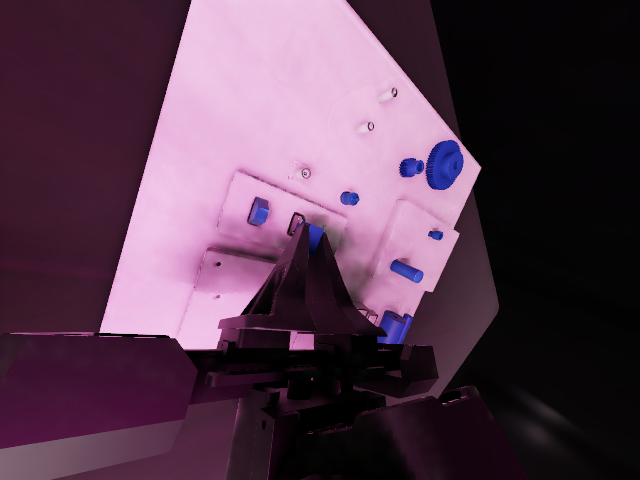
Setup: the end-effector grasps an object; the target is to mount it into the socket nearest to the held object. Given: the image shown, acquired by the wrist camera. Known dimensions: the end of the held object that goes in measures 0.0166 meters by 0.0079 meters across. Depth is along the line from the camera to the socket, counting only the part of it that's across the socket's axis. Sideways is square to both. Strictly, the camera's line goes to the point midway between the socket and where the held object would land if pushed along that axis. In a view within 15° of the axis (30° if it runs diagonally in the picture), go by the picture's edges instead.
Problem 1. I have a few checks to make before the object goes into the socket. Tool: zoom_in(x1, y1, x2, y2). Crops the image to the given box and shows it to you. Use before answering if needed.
zoom_in(250, 180, 350, 280)
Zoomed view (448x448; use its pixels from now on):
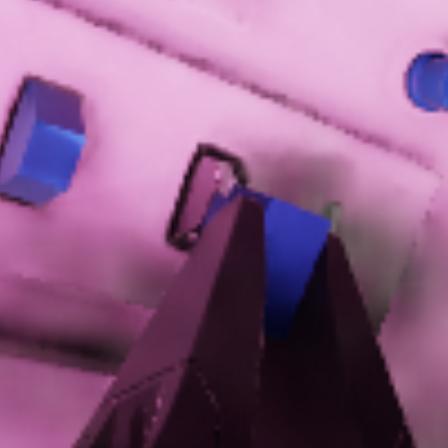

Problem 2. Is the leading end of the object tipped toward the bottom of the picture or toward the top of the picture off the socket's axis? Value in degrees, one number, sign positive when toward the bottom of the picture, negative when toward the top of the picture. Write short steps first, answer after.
Leading end at (215, 239)
20 mm back along its center line: (261, 261)
If it were straight, that would be at (258, 267)
The difference has a component of 6.6 px toward the top of the picture
At about 5.99 px/mm, that's 6.6 / 5.99 = 1.1 mm
Its rear end leans asin(1.1 / 20) = 3° that way, so its leading end points toward the bottom of the picture
Answer: 3

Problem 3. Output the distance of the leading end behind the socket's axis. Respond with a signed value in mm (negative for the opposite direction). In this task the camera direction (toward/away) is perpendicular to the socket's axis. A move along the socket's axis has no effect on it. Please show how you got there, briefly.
Leading end at (215, 239), socket at (209, 203)
Gap along the axis ≈ 19.4 mm
Pushed straight in, it lands at (181, 216)
Its miss has a component of 16.5 px toward the viewer
Scale that way ≈ 4.48 px/mm
Offset = 16.5 / 4.48 = 3.7 mm
Answer: -3.7

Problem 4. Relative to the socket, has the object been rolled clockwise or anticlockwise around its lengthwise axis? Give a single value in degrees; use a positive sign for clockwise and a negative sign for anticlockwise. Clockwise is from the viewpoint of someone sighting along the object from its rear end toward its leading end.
3
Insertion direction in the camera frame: [-0.46, -0.27, 0.85]
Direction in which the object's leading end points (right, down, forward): [-0.48, -0.22, 0.85]
